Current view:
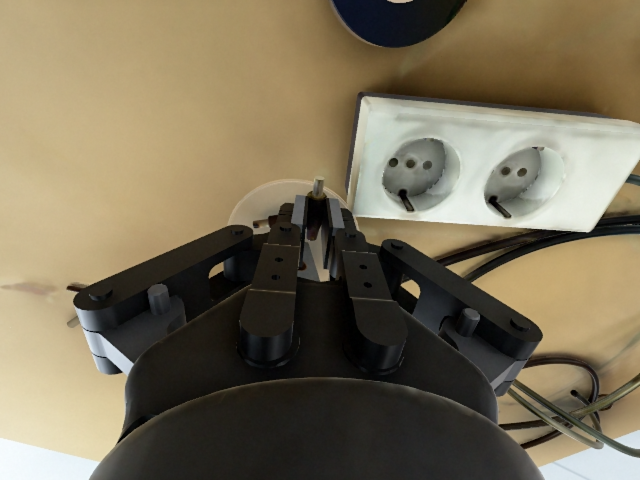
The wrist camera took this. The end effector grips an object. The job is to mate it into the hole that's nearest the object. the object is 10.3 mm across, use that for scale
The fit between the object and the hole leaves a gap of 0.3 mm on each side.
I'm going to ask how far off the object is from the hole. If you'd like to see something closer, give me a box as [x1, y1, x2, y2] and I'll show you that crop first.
[230, 160, 390, 320]
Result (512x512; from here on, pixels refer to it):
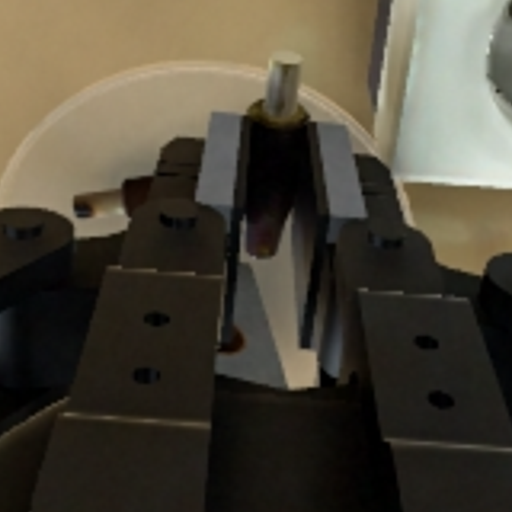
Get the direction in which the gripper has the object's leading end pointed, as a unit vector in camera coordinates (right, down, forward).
[-0.12, 0.81, 0.58]
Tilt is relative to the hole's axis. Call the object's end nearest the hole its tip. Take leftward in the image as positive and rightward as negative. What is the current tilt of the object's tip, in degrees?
-14°
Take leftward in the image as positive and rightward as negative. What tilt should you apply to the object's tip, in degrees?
14°
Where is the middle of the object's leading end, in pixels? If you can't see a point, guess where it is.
[260, 250]
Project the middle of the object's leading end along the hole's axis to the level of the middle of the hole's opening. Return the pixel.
[212, 355]
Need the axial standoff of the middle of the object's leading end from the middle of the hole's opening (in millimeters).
26
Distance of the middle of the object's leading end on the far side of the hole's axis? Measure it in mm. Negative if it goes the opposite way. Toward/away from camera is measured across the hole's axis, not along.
-7
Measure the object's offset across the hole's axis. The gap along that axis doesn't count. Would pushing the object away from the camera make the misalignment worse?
No
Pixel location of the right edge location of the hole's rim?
[242, 345]
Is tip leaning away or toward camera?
away
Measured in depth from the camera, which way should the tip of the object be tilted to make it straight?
Toward the camera
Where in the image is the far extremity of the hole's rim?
[224, 319]
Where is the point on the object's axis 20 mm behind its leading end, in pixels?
[273, 155]
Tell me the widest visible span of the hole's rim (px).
54
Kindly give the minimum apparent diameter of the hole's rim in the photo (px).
32
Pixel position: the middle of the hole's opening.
[217, 334]
